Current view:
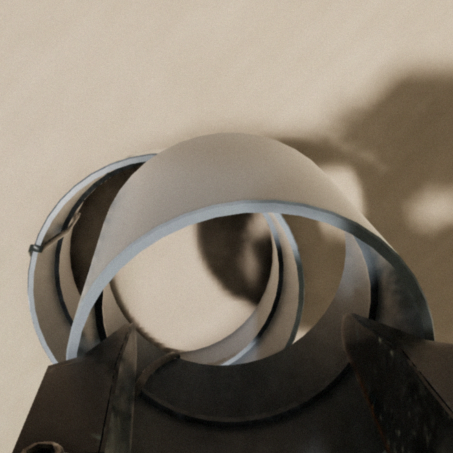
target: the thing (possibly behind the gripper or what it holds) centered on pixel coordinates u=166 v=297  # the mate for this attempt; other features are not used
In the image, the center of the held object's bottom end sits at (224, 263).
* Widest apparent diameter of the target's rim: 265 px
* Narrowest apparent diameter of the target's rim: 255 px
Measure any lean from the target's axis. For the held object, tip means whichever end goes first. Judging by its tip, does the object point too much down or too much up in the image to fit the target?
up
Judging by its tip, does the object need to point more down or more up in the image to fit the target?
down
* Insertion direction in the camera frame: [0.00, -0.31, 0.95]
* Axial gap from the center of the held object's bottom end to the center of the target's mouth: 24.1 mm
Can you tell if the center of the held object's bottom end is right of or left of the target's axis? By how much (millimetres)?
Right, 17.2 mm
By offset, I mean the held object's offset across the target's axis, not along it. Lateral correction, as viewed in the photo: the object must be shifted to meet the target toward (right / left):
Left
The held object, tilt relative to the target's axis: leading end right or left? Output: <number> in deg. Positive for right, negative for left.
-1
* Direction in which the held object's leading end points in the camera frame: [-0.02, -0.47, 0.88]
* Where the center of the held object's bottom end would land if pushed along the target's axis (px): (220, 247)
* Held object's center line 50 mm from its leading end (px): (243, 354)
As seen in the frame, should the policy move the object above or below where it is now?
Below
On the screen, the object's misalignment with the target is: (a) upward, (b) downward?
(a) upward
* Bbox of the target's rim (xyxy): [34, 159, 298, 417]
